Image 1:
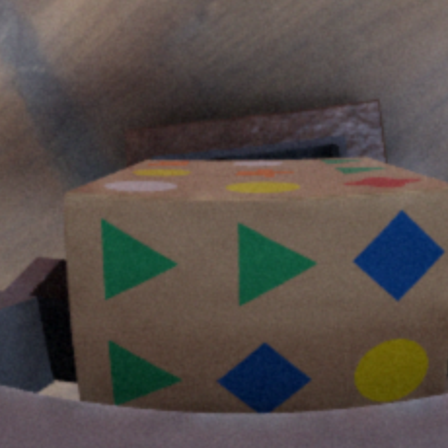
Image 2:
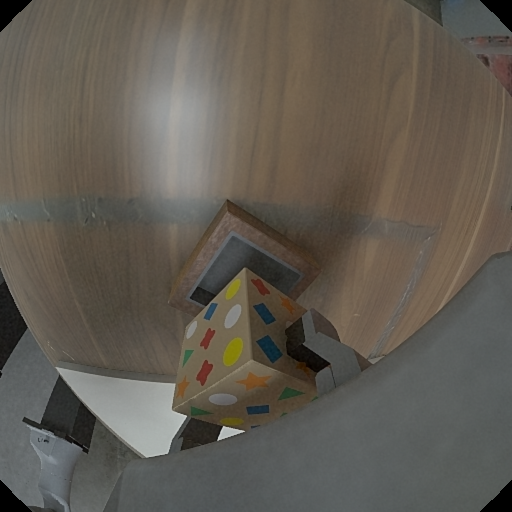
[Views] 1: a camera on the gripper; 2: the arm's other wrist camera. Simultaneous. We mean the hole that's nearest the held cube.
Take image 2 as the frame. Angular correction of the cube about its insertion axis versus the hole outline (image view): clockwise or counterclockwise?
counterclockwise

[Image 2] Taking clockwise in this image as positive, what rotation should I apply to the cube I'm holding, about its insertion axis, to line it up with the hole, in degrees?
-5.8°

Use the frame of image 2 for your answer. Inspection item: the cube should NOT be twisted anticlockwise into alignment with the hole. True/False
False

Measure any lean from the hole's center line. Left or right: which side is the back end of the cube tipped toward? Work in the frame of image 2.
Left

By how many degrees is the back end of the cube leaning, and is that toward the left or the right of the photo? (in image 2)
3.2°, toward the left.

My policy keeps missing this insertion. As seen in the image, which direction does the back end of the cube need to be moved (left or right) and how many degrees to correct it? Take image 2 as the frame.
Right, 3.2 degrees

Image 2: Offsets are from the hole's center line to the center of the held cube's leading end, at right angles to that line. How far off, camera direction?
1 mm too far from the camera.

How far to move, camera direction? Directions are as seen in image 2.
1 mm toward the camera.
